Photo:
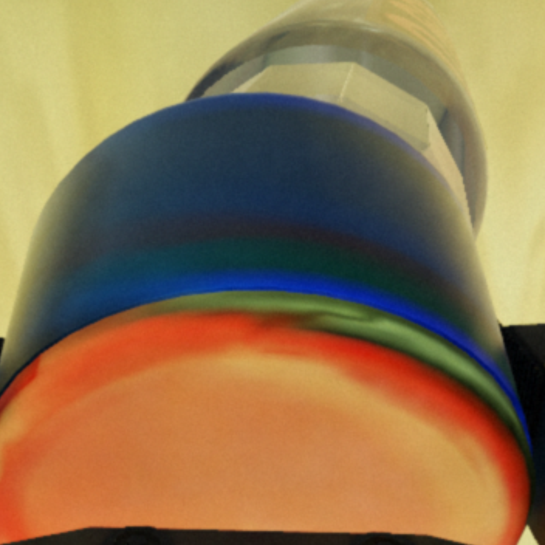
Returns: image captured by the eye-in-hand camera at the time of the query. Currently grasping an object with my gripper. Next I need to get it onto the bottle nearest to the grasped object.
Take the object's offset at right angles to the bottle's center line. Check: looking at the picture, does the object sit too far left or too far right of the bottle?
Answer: Too far left
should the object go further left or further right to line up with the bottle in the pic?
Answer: further right
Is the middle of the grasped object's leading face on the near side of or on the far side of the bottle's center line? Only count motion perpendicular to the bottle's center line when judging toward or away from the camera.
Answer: near side
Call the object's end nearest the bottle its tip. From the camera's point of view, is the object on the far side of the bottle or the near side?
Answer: The near side
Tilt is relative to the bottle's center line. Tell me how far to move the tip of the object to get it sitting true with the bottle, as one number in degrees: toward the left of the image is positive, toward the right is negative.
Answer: -14°
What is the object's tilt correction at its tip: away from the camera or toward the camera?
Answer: The tip needs 12° away from the camera.
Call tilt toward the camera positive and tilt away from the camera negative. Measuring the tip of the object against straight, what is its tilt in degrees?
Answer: +12°
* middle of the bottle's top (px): x=290, y=275
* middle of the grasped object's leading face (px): x=246, y=302
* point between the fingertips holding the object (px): x=247, y=383
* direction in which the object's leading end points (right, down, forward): [0.05, -0.73, 0.68]
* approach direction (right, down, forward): [0.23, -0.51, 0.83]
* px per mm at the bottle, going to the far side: 5.8
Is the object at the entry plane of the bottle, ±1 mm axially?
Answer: no
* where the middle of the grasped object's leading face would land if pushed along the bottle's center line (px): x=264, y=260
